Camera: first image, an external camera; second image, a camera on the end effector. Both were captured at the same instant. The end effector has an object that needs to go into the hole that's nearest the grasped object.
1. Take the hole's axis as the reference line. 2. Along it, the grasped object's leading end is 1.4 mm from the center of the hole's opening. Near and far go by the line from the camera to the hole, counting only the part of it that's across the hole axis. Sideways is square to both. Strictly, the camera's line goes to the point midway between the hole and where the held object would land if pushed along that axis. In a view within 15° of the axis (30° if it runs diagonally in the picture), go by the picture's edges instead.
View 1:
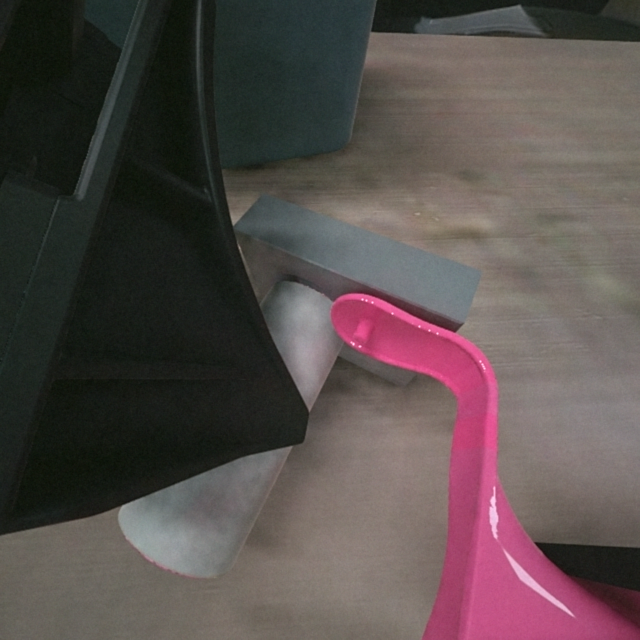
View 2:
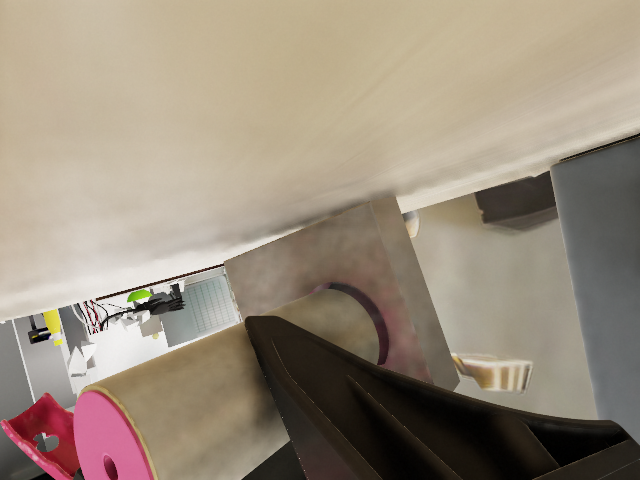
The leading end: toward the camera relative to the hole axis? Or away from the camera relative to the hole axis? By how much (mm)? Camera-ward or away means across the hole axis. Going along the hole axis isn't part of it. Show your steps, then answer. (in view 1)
View 1: leading end at (311, 309), hole at (309, 306)
View 2: leading end at (337, 336), hole at (341, 332)
Let g be the gap along the axis, d the offset away from view 1's camera, and s the offset to the right in view 1
s ≈ 1.4 mm
In view 1 it looks 0.6 mm out along the axis: 0.91 g + 0.41 d = 0.6
In view 2 it looks 0.4 mm across the axis (down is positive): -0.81 d - 0.58 s = 0.4
Solving: g = 1.3 mm, d = -1.5 mm
Answer: toward, 1.5 mm

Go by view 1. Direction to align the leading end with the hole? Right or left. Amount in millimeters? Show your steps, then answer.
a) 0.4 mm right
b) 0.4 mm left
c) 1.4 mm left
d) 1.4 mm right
Leading end at (311, 309), hole at (309, 306)
Gap along the axis ≈ 1.4 mm
Pushed straight in, it lands at (312, 306)
Its miss has a component of 2.9 px right
Scale that way ≈ 2.04 px/mm
Offset = 2.9 / 2.04 = 1.4 mm
Answer: c
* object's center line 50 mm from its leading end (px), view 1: (255, 403)
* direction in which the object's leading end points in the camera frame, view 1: [0.45, -0.81, 0.39]
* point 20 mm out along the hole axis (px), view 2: (315, 349)
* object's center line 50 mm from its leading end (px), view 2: (254, 384)
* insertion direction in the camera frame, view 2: [0.57, -0.16, 0.80]
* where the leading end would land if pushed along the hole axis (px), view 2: (339, 335)
